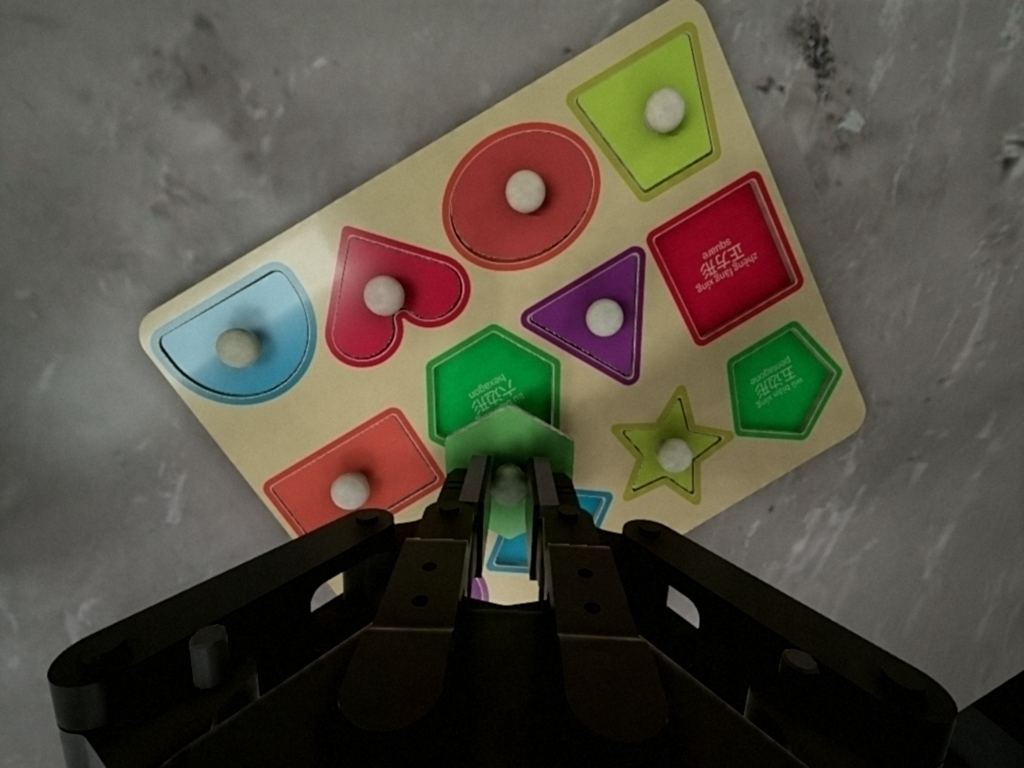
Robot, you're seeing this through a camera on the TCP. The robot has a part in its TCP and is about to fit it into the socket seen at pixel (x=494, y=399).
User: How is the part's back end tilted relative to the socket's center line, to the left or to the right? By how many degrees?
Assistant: left, 7.5 degrees

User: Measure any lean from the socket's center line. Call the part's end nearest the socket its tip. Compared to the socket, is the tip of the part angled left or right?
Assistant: Right.

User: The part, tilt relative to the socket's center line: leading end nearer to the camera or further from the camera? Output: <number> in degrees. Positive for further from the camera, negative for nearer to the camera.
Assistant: -2.1

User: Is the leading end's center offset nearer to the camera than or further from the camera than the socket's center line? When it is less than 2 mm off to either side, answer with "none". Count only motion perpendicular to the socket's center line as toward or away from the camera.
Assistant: further

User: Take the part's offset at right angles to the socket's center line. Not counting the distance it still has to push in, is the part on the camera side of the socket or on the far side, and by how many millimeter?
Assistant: On the far side, 21.8 mm.

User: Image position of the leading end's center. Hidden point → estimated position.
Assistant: [509, 471]

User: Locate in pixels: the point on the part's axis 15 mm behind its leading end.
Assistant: [508, 491]

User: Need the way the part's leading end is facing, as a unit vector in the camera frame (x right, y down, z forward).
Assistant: [0.01, -0.26, 0.97]

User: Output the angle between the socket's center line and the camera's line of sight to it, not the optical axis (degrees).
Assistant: 13.6 degrees

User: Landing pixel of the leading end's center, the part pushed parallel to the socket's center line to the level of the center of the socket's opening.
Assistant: [504, 453]

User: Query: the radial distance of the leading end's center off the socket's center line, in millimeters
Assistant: 21.9 mm
